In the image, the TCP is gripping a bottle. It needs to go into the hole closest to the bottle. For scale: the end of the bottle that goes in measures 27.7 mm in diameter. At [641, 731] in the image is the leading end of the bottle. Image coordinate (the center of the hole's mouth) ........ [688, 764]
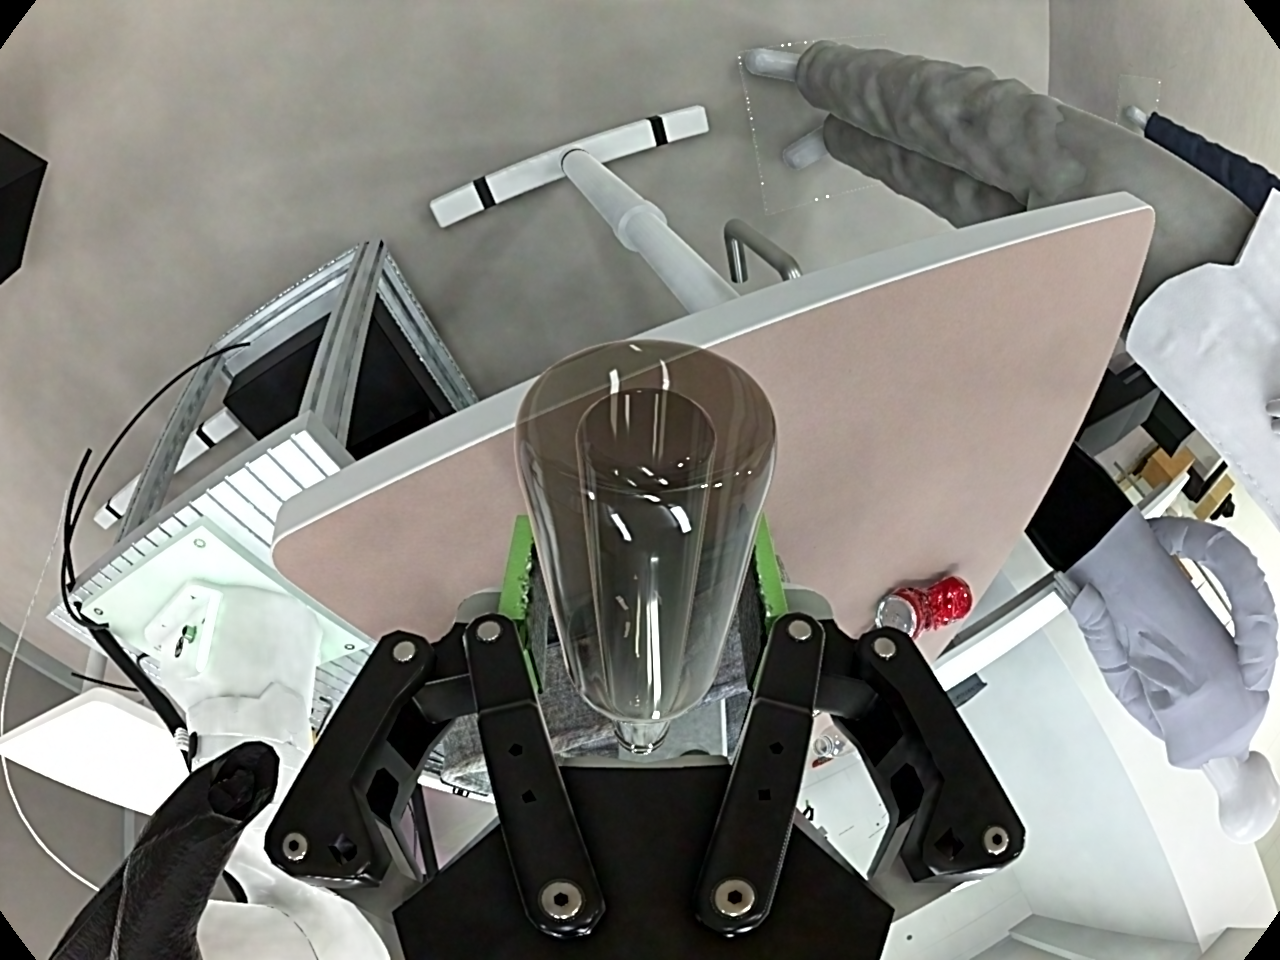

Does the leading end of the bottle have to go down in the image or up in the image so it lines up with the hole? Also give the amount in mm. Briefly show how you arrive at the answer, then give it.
Leading end at [641, 731], hole at [688, 764]
Gap along the axis ≈ 129.7 mm
Pushed straight in, it lands at [682, 765]
Its miss has a component of 0.1 px down in the image
Scale that way ≈ 1.34 px/mm
Offset = 0.1 / 1.34 = 0.1 mm
Answer: Up, 0.1 mm
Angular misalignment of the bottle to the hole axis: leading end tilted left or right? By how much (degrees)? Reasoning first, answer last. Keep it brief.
Leading end at [641, 731]
50 mm back along its center line: [641, 695]
If it were straight, that would be at [612, 707]
The difference has a component of 27.7 px right
At about 2.4 px/mm, that's 27.7 / 2.4 = 11.5 mm
Its tail end leans asin(11.5 / 50) = 13° that way, so its leading end points left
Answer: Left, 13°
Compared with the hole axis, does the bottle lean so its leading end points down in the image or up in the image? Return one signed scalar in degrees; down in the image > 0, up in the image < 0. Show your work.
Leading end at [641, 731]
50 mm back along its center line: [641, 695]
If it were straight, that would be at [612, 707]
The difference has a component of 11.3 px up in the image
At about 2.33 px/mm, that's 11.3 / 2.33 = 4.8 mm
Its tail end leans asin(4.8 / 50) = 6° that way, so its leading end points down in the image
Answer: 6
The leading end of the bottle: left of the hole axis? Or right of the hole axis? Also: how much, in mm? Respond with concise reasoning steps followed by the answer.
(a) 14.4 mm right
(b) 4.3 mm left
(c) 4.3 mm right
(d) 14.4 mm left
Leading end at [641, 731], hole at [688, 764]
Gap along the axis ≈ 129.7 mm
Pushed straight in, it lands at [682, 765]
Its miss has a component of 6.0 px left
Scale that way ≈ 1.4 px/mm
Offset = 6.0 / 1.4 = 4.3 mm
Answer: b
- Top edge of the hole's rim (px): [688, 742]
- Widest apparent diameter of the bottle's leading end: 52 px
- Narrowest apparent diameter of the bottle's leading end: 48 px
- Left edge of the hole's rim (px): [665, 766]
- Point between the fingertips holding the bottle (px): [642, 527]
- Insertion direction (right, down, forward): [0.23, 0.61, 0.76]
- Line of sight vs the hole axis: 11°
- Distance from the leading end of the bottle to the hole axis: 4.3 mm
